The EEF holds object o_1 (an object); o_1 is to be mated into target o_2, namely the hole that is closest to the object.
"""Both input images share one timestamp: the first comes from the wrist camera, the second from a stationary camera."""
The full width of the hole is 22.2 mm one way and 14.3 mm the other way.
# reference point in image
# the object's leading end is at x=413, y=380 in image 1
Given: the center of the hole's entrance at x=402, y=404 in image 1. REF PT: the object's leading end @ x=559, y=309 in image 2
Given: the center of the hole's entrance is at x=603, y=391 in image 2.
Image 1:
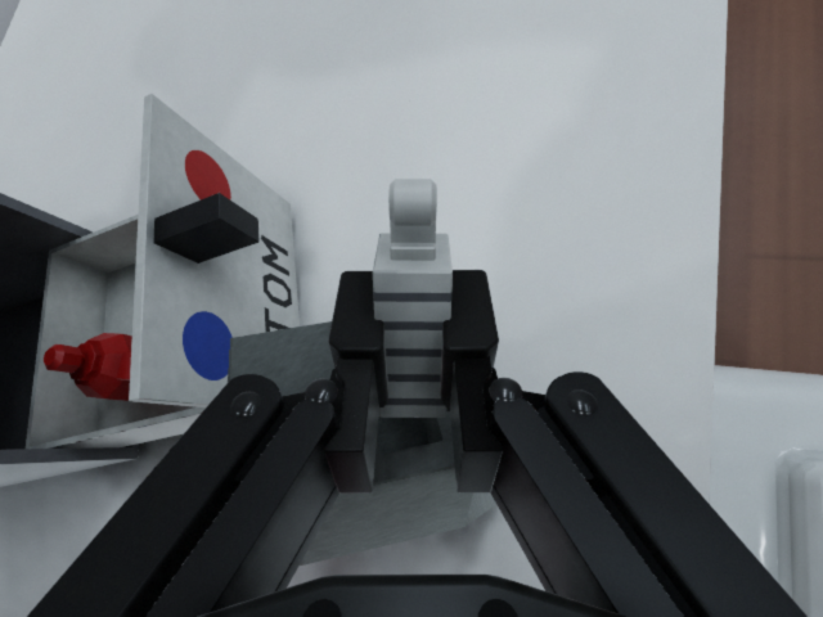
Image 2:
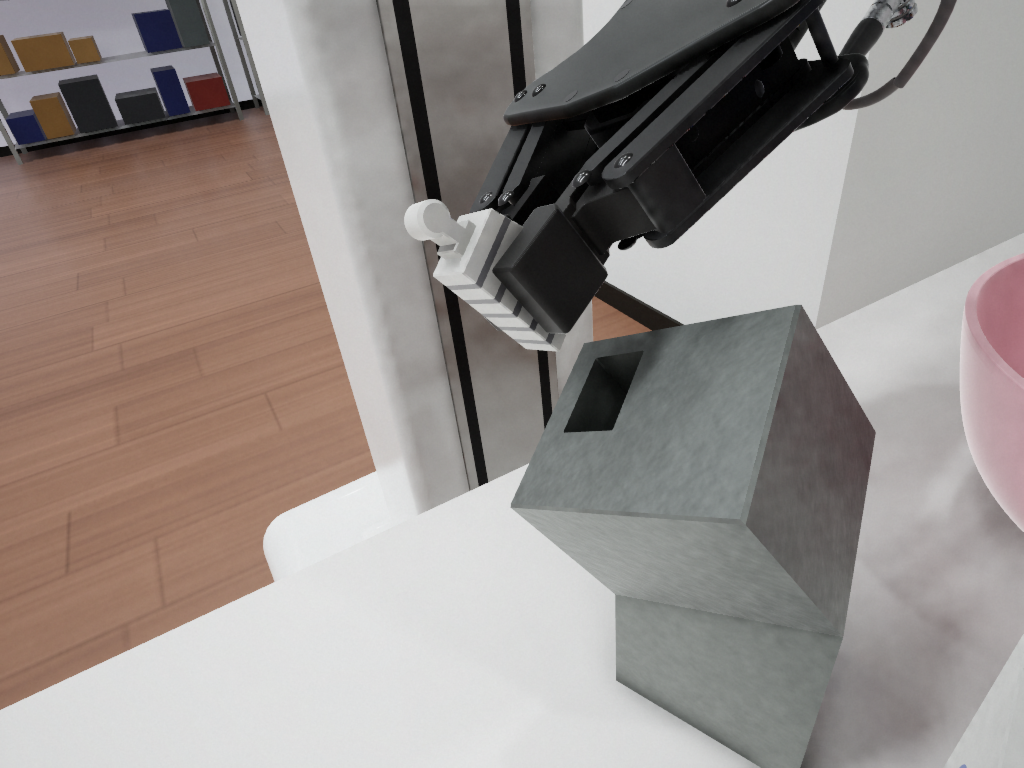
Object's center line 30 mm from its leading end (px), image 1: x=413, y=239
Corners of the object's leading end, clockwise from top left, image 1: x=385, y=348, x=442, y=348, x=446, y=419, x=378, y=418
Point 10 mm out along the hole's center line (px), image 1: x=401, y=380
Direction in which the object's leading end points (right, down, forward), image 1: [0.00, 0.83, 0.55]
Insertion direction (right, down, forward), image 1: [0.01, 0.68, 0.74]
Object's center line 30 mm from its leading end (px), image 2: x=452, y=237
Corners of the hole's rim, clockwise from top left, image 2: x=595, y=357, x=644, y=350, x=612, y=430, x=563, y=432
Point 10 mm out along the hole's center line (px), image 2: x=578, y=364
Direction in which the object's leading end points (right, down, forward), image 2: [0.73, 0.40, 0.55]
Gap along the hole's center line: 20.4 mm
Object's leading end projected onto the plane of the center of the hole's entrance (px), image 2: x=609, y=367
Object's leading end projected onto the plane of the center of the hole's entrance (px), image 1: x=413, y=430
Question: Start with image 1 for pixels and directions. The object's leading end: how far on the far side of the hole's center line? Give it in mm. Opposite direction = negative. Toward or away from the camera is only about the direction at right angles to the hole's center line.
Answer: -6.8
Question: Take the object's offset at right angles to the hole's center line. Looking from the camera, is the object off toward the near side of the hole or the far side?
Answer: Near side
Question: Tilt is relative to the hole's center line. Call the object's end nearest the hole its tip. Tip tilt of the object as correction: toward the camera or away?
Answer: As correction, the tip should be tilted 14° away from the camera.
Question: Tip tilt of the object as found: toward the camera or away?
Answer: As found, the tip is tilted 14° toward the camera.
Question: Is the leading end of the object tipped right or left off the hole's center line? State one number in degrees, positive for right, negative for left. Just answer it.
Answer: -1
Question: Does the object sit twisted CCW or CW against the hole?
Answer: It sits twisted 13° CW.
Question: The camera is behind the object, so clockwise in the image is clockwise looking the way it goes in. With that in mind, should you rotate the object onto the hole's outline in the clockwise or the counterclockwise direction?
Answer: Rotate it in the counterclockwise direction.
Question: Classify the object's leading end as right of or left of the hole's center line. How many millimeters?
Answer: Right, 2.5 mm
